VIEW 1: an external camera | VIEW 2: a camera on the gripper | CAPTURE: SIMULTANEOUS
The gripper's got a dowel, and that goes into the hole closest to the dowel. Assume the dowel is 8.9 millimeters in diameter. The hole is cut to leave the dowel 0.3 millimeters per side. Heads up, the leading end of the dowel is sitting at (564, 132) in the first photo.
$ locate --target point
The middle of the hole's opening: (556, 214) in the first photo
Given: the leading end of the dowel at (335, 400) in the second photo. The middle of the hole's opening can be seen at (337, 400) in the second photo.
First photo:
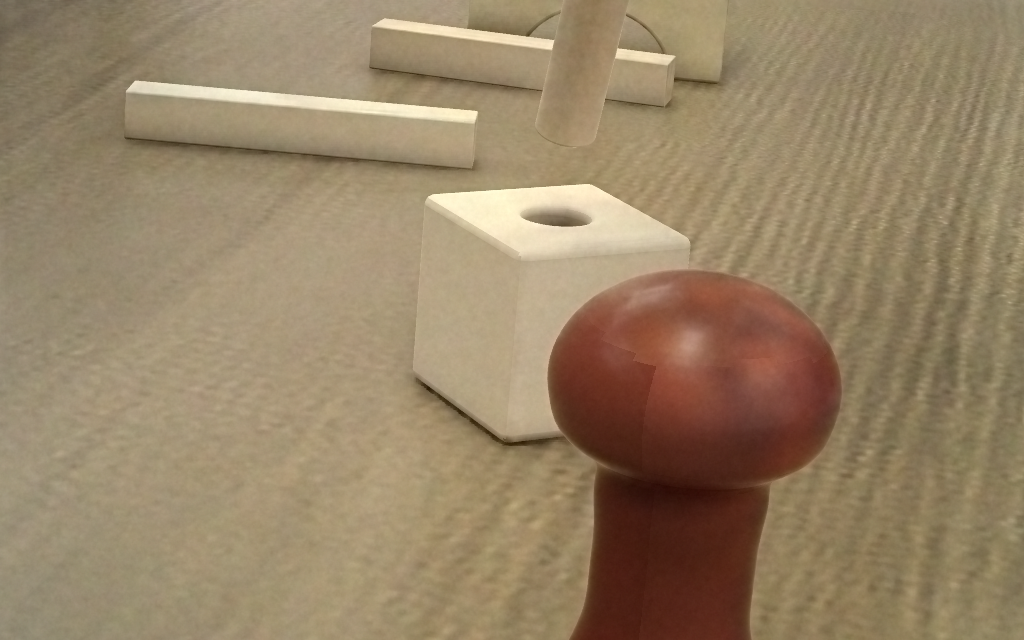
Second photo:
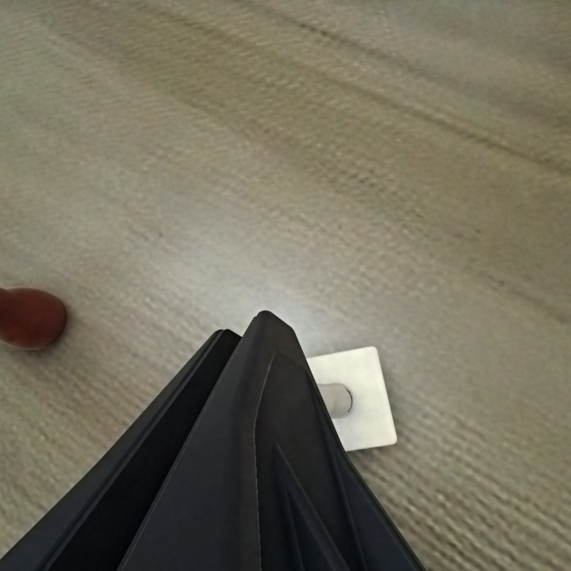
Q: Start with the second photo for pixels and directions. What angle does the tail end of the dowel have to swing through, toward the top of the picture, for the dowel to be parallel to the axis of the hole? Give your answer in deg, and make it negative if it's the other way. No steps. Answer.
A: 1.3

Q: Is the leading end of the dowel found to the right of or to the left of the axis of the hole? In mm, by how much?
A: 0 mm

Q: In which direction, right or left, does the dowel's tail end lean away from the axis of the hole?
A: Left

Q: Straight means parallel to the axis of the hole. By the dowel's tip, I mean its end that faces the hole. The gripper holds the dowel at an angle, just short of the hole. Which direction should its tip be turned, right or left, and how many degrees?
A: Left, 16.8 degrees

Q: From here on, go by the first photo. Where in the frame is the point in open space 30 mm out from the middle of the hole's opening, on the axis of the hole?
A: (574, 10)

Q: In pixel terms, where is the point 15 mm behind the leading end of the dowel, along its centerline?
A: (586, 40)

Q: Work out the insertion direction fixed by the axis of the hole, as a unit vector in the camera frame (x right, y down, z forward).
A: [-0.08, 0.95, 0.31]

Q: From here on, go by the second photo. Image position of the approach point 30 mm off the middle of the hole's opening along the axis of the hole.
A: (335, 400)

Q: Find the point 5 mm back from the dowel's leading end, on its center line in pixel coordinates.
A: (329, 401)

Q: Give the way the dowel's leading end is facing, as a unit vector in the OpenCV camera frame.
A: [0.40, 0.21, 0.89]

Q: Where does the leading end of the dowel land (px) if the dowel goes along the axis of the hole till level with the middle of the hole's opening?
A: (336, 401)

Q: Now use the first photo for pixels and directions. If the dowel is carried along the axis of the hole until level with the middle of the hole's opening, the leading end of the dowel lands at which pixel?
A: (557, 215)
